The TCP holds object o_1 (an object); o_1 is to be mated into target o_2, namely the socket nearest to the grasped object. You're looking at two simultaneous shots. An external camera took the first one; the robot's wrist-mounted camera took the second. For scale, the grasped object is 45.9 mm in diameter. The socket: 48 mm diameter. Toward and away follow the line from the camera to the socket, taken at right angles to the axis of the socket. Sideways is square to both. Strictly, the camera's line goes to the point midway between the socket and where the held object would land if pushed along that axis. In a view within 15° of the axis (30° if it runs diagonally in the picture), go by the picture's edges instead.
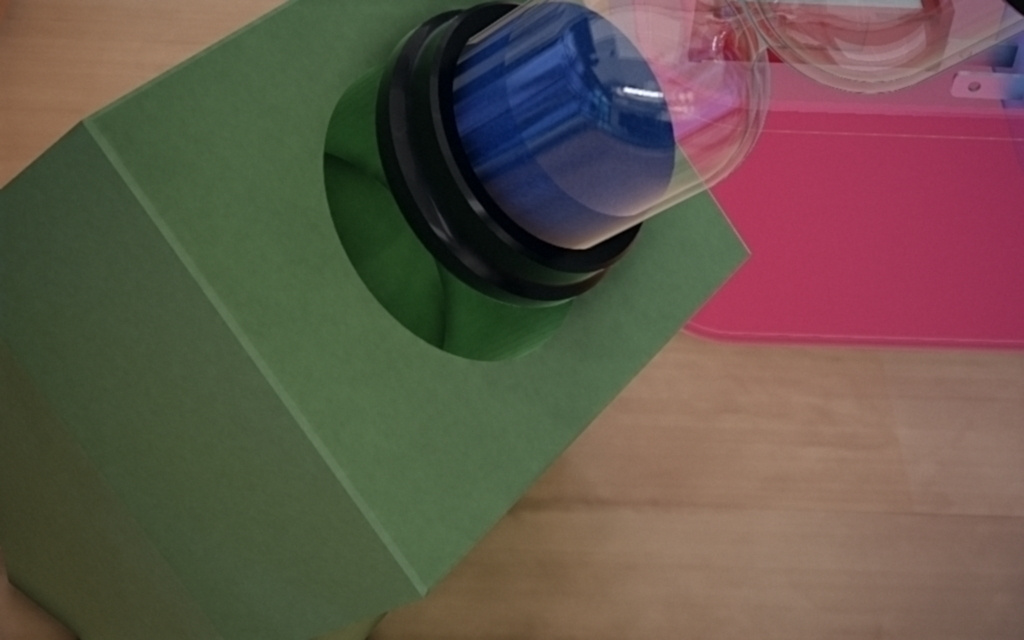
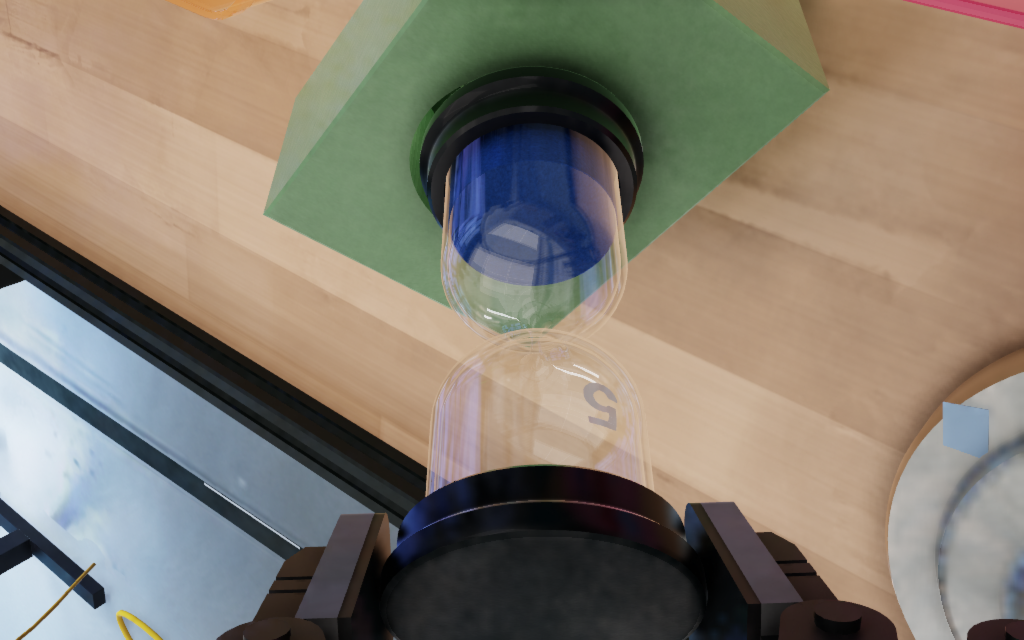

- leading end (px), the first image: (496, 163)
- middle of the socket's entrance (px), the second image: (520, 168)
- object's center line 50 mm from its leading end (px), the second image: (535, 339)

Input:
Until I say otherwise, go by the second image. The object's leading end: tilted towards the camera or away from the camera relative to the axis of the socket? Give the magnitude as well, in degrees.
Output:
towards, 0.3°
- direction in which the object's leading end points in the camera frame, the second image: [0.00, -0.74, 0.67]
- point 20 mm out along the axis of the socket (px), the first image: (546, 154)
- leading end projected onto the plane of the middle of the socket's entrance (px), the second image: (531, 143)
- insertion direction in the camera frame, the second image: [0.02, -0.73, 0.68]
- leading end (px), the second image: (531, 158)
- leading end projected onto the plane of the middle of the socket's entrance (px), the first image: (474, 176)
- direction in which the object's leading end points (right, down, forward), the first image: [-0.65, 0.31, 0.69]

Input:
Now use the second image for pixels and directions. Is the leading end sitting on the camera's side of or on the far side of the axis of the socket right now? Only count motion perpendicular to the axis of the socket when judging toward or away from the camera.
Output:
camera's side

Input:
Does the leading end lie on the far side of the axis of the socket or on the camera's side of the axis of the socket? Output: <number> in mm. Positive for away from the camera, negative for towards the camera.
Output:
-6.6
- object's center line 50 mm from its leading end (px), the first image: (745, 19)

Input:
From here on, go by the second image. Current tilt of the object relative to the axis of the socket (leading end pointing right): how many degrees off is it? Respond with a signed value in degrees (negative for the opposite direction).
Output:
-1.0
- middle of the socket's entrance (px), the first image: (458, 207)
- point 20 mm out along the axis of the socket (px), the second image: (519, 230)

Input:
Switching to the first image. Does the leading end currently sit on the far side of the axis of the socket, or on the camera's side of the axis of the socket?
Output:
far side

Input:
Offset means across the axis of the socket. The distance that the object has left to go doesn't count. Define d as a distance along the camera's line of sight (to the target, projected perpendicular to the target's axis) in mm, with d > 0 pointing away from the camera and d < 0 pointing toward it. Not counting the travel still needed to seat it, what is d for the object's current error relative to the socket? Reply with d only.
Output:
6.4
